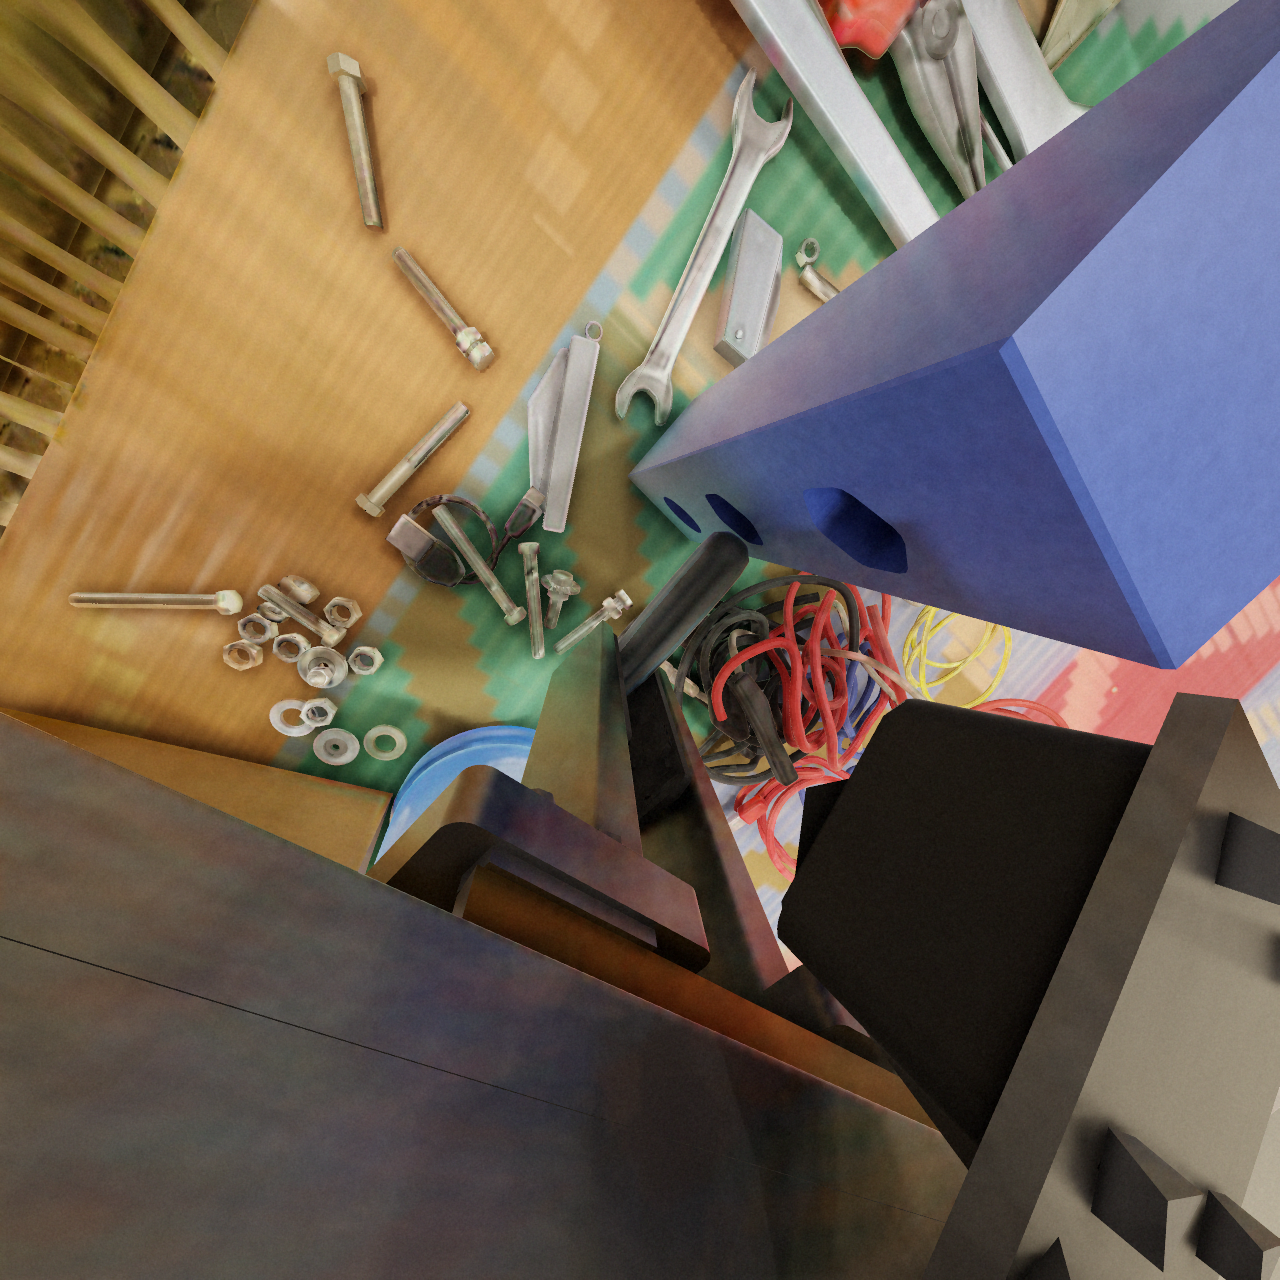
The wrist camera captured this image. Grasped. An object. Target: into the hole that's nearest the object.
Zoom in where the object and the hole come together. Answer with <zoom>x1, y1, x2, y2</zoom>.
<zoom>560, 470, 850, 760</zoom>
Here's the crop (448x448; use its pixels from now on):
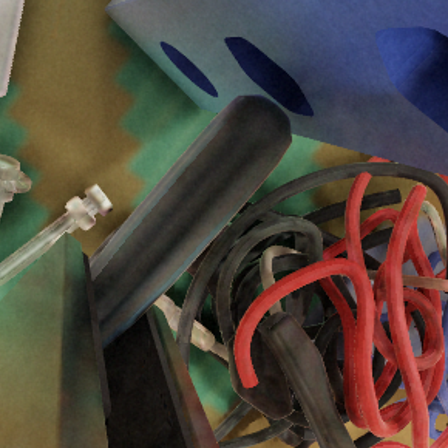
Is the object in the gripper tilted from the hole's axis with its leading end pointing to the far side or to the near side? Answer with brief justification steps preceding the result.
If it were straight, the object would be seen about 77° from end-on
It's seen about 75° from end-on
Its tail end leans 77 - 75 = 2° to the near side, so its leading end points to the far side
So: Far side
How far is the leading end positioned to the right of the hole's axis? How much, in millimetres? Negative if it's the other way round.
4.5
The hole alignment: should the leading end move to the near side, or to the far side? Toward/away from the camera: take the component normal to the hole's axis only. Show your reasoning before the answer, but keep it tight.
Leading end at [274, 107], hole at [268, 77]
Gap along the axis ≈ 2.3 mm
Pushed straight in, it lands at [283, 98]
Its miss has a component of 5.3 px to the far side
Scale that way ≈ 1.4 px/mm
Offset = 5.3 / 1.4 = 3.8 mm
So: Near side
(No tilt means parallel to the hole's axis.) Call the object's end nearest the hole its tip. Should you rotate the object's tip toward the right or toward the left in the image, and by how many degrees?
Toward the right, 2°
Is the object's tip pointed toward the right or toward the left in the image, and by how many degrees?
Toward the left, 2°
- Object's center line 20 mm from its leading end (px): [202, 190]
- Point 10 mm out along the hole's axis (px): [229, 119]
